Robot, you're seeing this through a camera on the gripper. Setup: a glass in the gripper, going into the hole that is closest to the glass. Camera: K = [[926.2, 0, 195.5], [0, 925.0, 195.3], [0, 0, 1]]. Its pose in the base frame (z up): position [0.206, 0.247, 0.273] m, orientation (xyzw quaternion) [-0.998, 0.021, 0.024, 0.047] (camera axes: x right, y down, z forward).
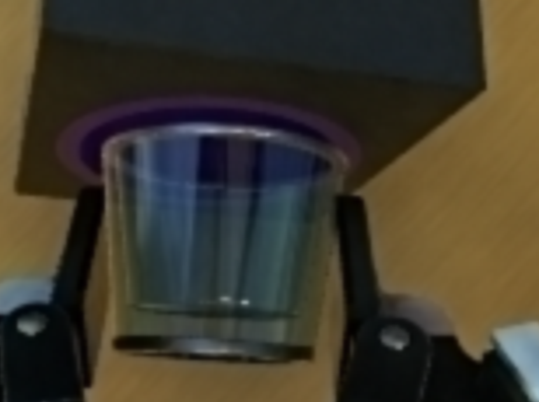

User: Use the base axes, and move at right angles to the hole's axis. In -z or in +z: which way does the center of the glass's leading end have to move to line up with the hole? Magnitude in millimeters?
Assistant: -z, 9.3 mm

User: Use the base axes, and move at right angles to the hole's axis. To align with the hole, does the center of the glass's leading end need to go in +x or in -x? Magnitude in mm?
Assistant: -x, 3.8 mm

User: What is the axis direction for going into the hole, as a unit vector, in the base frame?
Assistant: [0.06, 0.97, -0.23]

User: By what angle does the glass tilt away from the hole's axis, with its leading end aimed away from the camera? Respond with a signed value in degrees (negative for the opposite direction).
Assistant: -7

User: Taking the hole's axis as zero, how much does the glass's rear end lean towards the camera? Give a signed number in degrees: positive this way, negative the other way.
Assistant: -7

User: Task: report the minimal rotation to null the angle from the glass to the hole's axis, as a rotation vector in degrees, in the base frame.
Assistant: [-7, 1, 2]

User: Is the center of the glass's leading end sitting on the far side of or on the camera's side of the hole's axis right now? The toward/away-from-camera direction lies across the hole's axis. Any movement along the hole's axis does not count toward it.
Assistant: Camera's side
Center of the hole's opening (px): (208, 159)
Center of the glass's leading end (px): (224, 156)
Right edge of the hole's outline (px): (337, 162)
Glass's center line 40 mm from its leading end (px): (213, 357)
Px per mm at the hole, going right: 4.7
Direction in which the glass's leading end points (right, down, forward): [0.06, -0.98, 0.20]
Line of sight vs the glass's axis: 76°
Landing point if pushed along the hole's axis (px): (224, 143)
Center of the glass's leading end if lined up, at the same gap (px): (207, 172)
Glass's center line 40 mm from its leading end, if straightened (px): (219, 355)
